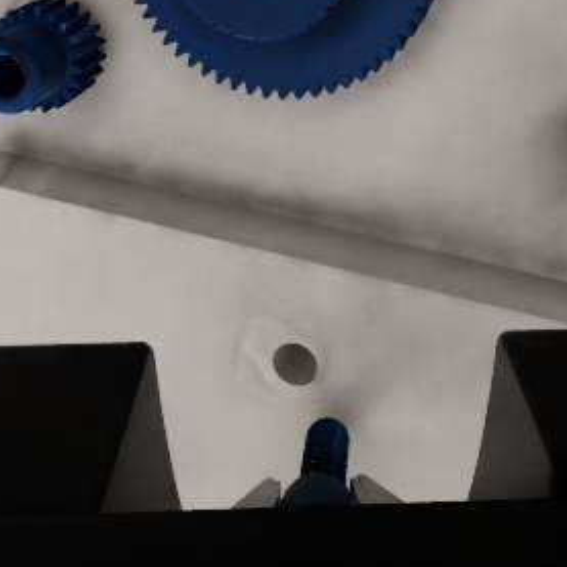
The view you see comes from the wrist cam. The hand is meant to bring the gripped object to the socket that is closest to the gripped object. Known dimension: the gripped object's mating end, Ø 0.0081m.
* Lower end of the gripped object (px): x=327, y=437
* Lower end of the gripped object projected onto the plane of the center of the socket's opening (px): x=333, y=419
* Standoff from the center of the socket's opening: 0.46 cm
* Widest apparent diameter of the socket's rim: 47 px
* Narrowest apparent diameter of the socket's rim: 39 px

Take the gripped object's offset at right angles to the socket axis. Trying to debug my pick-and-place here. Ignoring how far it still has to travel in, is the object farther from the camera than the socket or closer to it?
Farther

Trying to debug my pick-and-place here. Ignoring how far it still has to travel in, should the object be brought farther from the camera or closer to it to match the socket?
Closer
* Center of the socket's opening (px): x=294, y=364

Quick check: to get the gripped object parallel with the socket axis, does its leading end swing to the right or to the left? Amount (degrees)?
Right, 5 degrees

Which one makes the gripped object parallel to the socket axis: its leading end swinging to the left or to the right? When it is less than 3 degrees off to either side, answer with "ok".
Right
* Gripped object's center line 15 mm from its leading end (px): x=321, y=489

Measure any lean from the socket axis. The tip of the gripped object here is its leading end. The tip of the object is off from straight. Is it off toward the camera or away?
away

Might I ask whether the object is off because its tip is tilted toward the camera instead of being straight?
No
